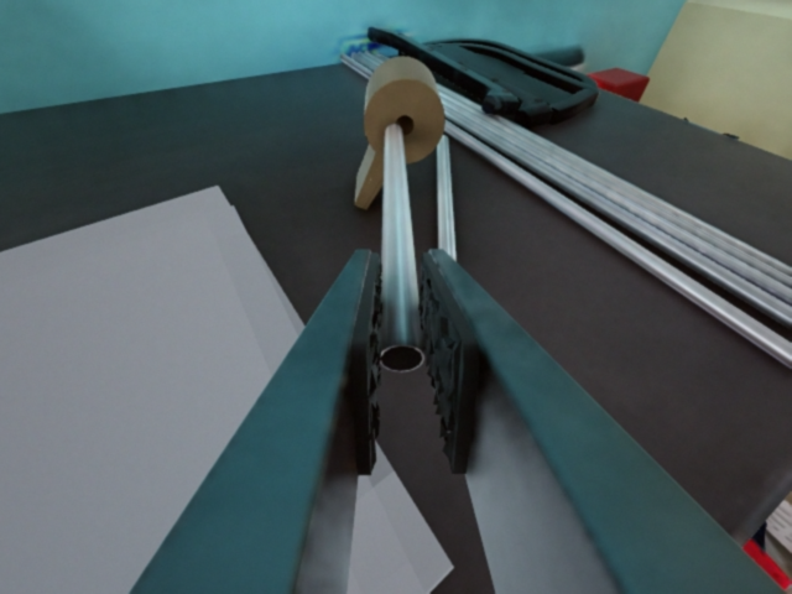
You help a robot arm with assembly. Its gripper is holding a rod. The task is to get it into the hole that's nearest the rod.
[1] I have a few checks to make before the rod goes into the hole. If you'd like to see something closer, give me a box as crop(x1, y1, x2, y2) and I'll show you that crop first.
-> crop(340, 60, 470, 190)
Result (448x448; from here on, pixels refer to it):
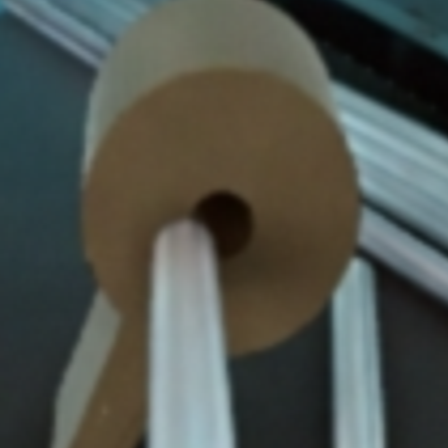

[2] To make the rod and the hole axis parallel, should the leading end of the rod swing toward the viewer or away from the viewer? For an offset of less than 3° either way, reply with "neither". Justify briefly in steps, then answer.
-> If it were straight, the rod would be seen about 23° from end-on
It's seen about 17° from end-on
Its rear end leans 23 - 17 = 6° toward the viewer, so its leading end points away from the viewer
Answer: Toward

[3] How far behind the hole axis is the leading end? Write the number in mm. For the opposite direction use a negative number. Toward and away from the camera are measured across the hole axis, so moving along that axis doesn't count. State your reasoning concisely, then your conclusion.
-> Leading end at (184, 252), hole at (221, 226)
Gap along the axis ≈ 3.4 mm
Pushed straight in, it lands at (183, 244)
Its miss has a component of 13.6 px away from the viewer
Scale that way ≈ 5.51 px/mm
Offset = 13.6 / 5.51 = 2.5 mm
Answer: 2.5
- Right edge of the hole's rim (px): (254, 222)
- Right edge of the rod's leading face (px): (215, 248)
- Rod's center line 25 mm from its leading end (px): (185, 299)
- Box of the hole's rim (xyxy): [188, 191, 254, 259]
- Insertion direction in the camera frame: [-0.03, -0.77, 0.64]
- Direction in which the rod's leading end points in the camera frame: [-0.02, -0.69, 0.72]
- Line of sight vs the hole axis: 23°
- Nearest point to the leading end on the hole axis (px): (222, 234)
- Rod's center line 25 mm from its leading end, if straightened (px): (188, 316)
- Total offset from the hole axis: 7.7 mm
